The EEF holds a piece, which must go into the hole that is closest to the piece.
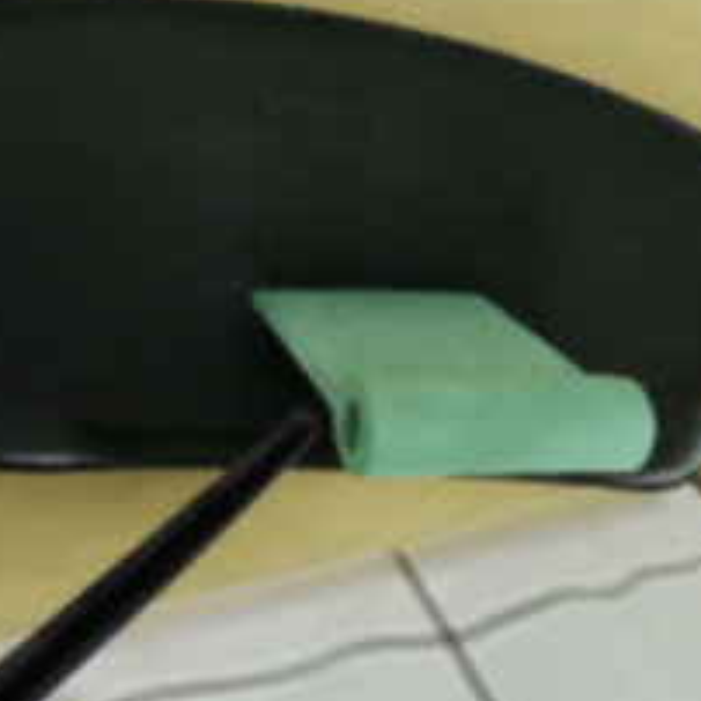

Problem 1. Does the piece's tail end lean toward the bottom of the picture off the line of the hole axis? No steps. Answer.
yes
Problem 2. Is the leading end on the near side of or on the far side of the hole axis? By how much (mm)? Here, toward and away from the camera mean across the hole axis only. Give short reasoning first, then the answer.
Leading end at (312, 419), hole at (352, 424)
Gap along the axis ≈ 7.0 mm
Pushed straight in, it lands at (367, 417)
Its miss has a component of 15.5 px to the near side
Scale that way ≈ 3.15 px/mm
Offset = 15.5 / 3.15 = 4.9 mm
=> near side, 4.9 mm
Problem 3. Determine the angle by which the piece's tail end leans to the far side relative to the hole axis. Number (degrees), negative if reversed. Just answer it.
-26
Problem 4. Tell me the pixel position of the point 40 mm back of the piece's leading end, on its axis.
(60, 643)
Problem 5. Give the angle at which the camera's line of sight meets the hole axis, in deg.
68 degrees
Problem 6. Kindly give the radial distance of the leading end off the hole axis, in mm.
5.0 mm
